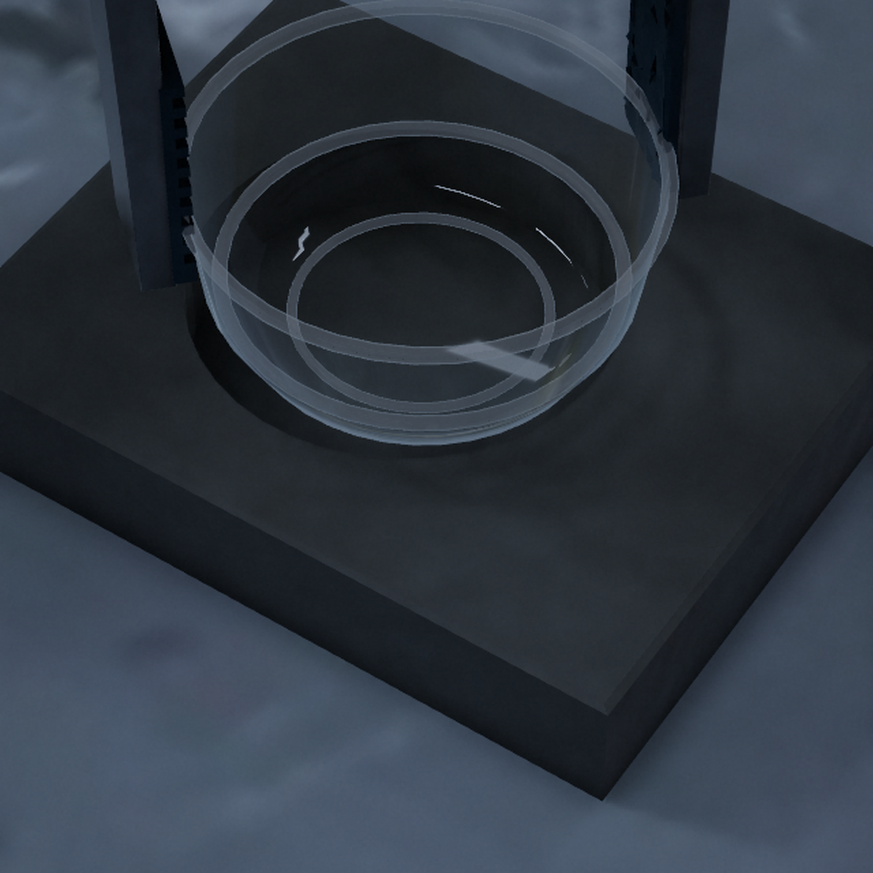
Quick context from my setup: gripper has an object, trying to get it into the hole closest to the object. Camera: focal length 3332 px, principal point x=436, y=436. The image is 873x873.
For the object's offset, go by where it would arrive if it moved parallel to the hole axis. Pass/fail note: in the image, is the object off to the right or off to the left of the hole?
Off to the right

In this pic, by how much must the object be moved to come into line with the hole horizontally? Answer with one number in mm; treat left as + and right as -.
+2.5 mm

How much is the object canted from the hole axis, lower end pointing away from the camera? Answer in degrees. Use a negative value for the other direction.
-1

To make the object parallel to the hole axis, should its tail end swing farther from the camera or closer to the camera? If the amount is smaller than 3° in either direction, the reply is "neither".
neither

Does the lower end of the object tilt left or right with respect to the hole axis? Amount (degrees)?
Left, 1°

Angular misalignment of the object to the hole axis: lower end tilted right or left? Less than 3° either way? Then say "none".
none

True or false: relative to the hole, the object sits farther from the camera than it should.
False

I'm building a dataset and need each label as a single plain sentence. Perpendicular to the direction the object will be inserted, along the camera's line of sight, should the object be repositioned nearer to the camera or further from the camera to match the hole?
It should be repositioned further from the camera.
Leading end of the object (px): x=420, y=317
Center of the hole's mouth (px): x=406, y=286
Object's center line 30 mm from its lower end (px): x=424, y=193
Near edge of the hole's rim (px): x=407, y=459
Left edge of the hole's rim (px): x=183, y=289
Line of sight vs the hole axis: 42°
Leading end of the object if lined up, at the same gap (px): x=406, y=277
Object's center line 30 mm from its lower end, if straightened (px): x=420, y=194
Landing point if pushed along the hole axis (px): x=421, y=326
